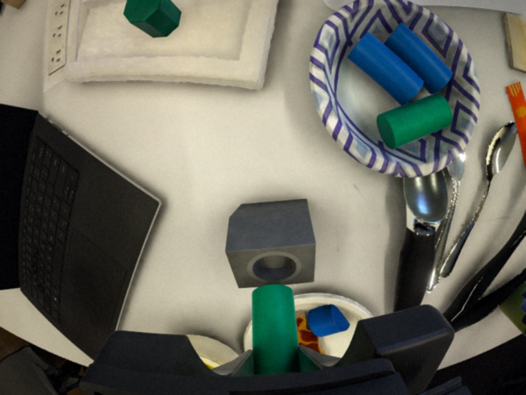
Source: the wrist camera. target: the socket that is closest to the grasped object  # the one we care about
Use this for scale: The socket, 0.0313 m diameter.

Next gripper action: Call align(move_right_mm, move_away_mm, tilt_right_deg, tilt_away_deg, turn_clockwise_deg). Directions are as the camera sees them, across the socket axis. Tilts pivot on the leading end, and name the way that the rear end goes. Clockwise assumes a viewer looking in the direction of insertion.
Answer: align(2.2, -10.8, -1, -5, 0)
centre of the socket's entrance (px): (274, 268)
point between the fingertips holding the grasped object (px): (274, 352)
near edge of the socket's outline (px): (273, 255)
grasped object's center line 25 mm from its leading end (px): (274, 326)
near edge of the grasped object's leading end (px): (272, 283)
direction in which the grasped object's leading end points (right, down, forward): [-0.03, -0.69, 0.73]
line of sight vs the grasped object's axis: 64 degrees
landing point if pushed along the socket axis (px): (271, 277)
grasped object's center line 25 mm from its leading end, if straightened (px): (273, 325)
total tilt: 5 degrees
